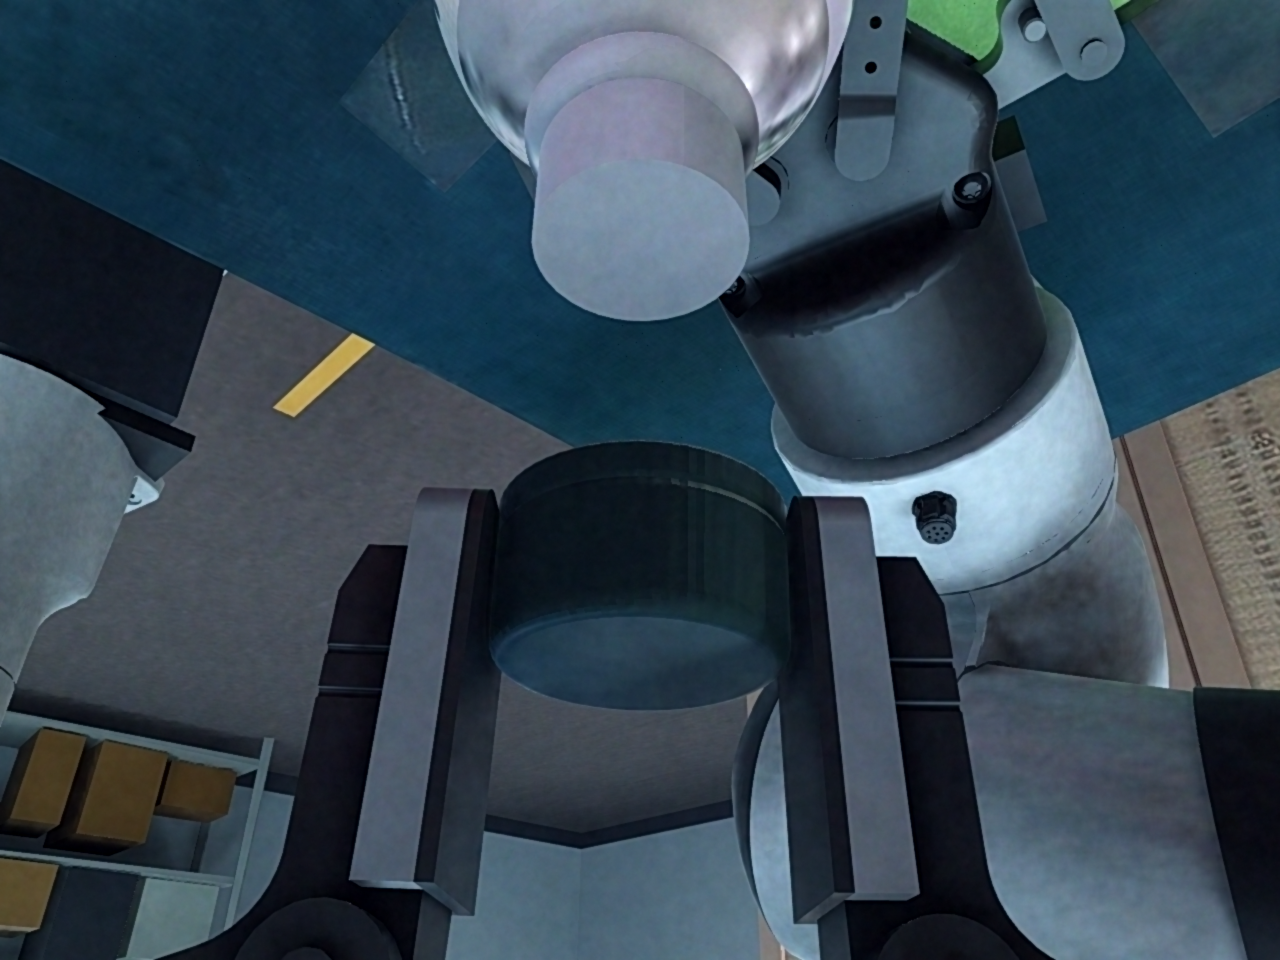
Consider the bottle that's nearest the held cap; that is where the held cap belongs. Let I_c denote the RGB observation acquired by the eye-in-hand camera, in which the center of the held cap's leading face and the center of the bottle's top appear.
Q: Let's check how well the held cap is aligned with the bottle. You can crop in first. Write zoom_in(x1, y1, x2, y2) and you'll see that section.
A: zoom_in(180, 140, 960, 920)
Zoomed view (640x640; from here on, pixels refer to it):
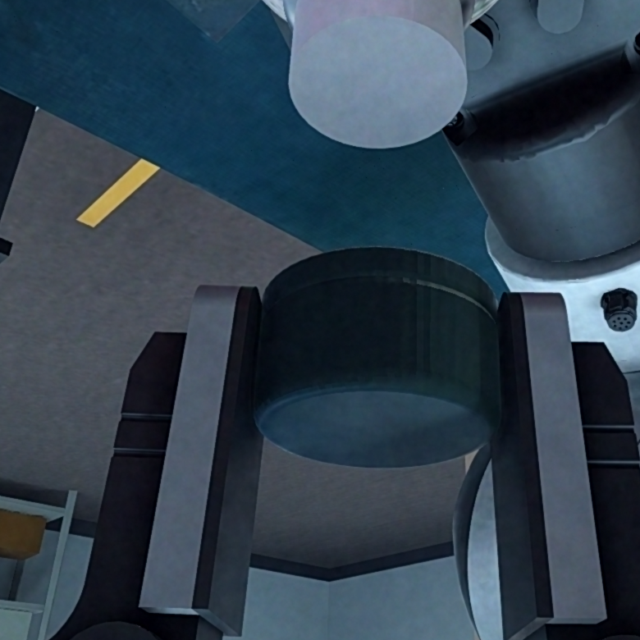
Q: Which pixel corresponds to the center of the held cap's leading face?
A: (379, 309)
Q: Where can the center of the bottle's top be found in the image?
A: (377, 89)
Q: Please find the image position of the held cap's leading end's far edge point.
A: (378, 359)
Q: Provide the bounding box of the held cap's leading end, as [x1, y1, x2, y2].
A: [262, 243, 497, 359]
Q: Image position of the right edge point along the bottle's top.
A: (467, 89)
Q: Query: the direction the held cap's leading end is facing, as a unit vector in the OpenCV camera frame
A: [0.02, -0.85, 0.52]
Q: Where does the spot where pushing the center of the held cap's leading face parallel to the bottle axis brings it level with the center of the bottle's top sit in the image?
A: (381, 120)
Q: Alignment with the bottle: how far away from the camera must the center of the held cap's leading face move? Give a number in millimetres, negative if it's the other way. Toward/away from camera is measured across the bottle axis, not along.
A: -6.7
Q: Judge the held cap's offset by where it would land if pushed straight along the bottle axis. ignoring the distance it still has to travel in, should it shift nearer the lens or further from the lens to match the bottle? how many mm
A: nearer the lens, 6.7 mm
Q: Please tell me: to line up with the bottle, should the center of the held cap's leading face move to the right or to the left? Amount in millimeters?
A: left, 0.5 mm
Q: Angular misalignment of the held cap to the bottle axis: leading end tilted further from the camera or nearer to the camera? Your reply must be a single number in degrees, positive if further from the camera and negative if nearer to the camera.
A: 0
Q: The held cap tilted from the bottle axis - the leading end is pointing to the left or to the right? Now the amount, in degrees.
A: right, 1°
